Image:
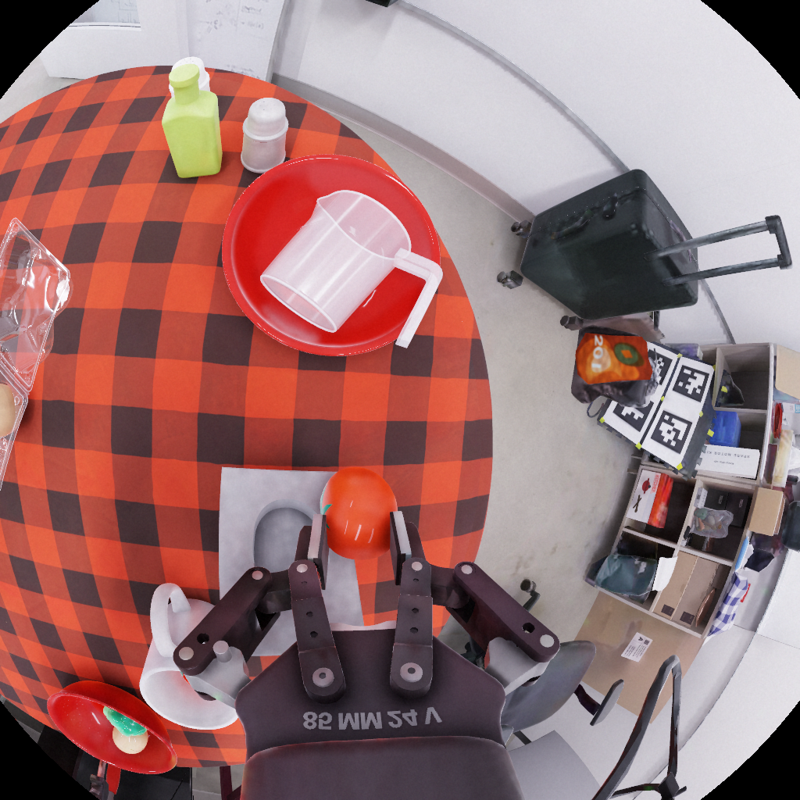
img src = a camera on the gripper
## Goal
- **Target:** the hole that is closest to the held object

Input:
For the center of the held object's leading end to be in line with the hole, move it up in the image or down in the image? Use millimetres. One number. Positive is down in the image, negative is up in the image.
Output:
19.3
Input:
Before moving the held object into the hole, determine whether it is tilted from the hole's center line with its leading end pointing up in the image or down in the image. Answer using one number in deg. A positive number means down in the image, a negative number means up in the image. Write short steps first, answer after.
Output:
Leading end at (357, 517)
20 mm back along its center line: (363, 494)
If it were straight, that would be at (366, 506)
The difference has a component of 12.3 px up in the image
At about 1.71 px/mm, that's 12.3 / 1.71 = 7.2 mm
Its tail end leans asin(7.2 / 20) = 21° that way, so its leading end points down in the image
Final answer: 21
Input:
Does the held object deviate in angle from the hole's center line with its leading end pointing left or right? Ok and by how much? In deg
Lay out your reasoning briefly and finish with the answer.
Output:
Leading end at (357, 517)
20 mm back along its center line: (363, 494)
If it were straight, that would be at (366, 506)
The difference has a component of 3.3 px left
At about 1.81 px/mm, that's 3.3 / 1.81 = 1.8 mm
Its tail end leans asin(1.8 / 20) = 5° that way, so its leading end points right
Final answer: right, 5 degrees
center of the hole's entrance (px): (291, 546)
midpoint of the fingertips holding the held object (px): (359, 522)
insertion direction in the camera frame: [-0.35, 0.58, 0.74]
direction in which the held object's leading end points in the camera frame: [-0.24, 0.84, 0.49]
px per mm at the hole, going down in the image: 1.6
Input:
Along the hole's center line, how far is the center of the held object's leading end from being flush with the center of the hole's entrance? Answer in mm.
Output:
Unclear from nearly end-on: probably 8 to 30 mm. A side view would help.
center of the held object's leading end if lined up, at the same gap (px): (293, 539)
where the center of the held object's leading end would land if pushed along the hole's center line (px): (350, 525)
